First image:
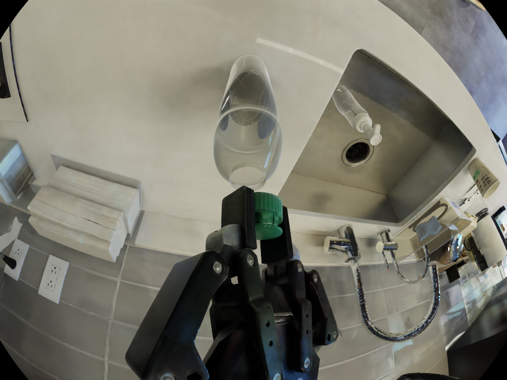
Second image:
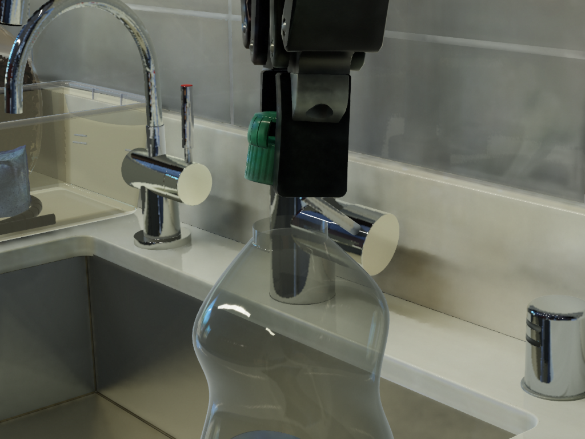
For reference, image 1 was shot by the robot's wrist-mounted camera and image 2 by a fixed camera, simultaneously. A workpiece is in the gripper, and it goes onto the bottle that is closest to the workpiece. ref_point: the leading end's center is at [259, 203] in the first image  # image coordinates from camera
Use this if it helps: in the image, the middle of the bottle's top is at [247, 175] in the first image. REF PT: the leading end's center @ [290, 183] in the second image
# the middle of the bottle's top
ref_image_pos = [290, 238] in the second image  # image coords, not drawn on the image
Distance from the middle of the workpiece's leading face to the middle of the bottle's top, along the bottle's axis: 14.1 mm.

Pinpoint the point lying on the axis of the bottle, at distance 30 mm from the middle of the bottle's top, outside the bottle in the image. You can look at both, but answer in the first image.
[247, 214]

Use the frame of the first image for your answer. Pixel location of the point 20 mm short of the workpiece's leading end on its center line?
[258, 232]

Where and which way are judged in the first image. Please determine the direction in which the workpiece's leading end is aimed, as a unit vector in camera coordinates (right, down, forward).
[0.02, -0.87, 0.50]

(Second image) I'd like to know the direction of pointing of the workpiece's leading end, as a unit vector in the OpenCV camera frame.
[-0.13, 0.98, 0.13]

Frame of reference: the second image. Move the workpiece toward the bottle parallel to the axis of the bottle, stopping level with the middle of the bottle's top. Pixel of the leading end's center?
[291, 226]

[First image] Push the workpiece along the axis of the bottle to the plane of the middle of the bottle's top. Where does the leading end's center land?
[258, 186]

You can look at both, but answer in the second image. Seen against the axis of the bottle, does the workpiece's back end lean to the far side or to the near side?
far side

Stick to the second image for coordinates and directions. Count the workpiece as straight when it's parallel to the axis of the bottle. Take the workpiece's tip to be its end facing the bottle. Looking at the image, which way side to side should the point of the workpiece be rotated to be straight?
Right

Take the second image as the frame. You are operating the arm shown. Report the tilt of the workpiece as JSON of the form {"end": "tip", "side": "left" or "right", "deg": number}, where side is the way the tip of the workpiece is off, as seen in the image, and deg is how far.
{"end": "tip", "side": "left", "deg": 9}

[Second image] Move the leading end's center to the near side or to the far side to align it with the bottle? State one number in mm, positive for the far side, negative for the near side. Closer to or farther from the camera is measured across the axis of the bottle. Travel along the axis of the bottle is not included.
-13.0

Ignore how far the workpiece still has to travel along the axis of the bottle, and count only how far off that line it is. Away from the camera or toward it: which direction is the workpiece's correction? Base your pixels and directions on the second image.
Toward the camera.
